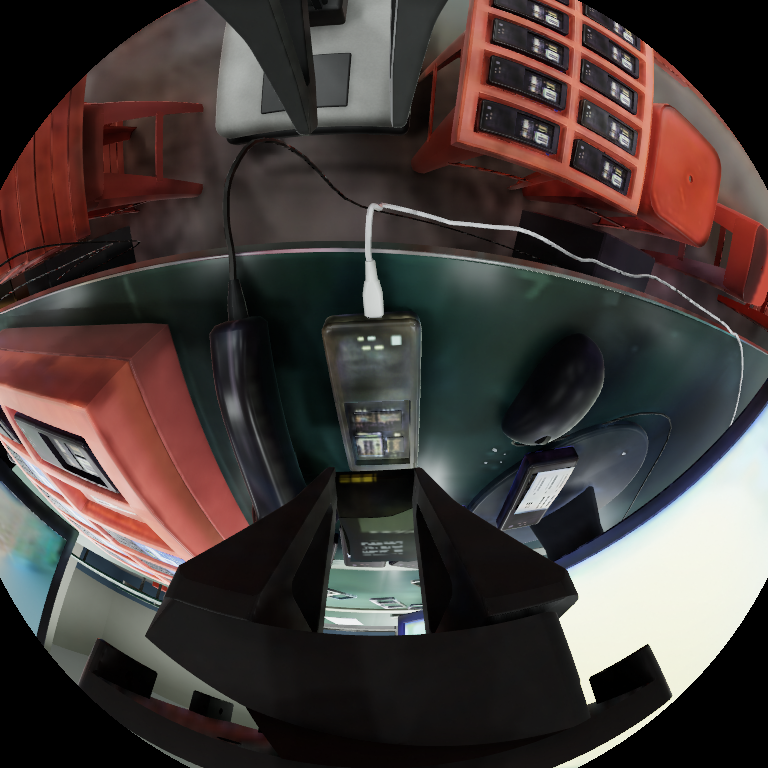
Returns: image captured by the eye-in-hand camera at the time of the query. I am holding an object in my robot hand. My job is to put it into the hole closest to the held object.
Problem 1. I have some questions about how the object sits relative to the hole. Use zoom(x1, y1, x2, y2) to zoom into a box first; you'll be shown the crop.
zoom(200, 320, 470, 590)
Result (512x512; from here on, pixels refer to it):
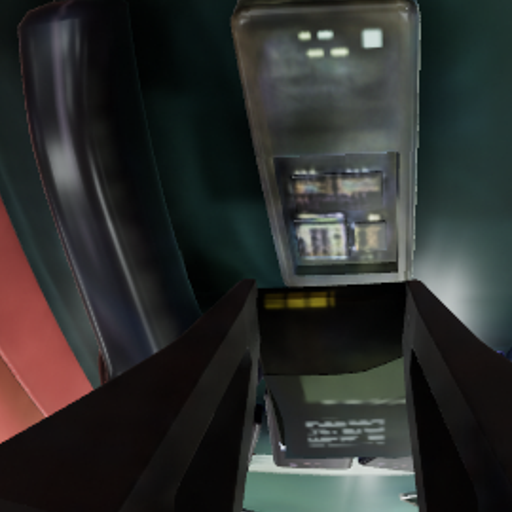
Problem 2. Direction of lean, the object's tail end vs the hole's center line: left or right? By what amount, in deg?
0°
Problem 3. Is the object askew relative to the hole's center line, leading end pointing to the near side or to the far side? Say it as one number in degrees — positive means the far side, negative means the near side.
+14
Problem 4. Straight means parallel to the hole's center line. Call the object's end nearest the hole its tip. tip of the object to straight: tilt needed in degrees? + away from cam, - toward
-14°
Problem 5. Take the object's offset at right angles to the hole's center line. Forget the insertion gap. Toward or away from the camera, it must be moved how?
Away from the camera
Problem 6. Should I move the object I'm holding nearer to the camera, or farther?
I should move it farther.
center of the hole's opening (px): (341,221)
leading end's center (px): (338,367)
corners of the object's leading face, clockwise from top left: (249,286), (409,278), (408,427), (282,432)
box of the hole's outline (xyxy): [271, 151, 400, 276]
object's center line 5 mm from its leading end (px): (337,383)
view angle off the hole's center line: 47°
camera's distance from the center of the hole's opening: 17.9 cm
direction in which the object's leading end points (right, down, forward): [-0.01, -0.38, 0.92]
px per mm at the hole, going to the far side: 2.1
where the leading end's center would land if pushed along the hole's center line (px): (339,200)
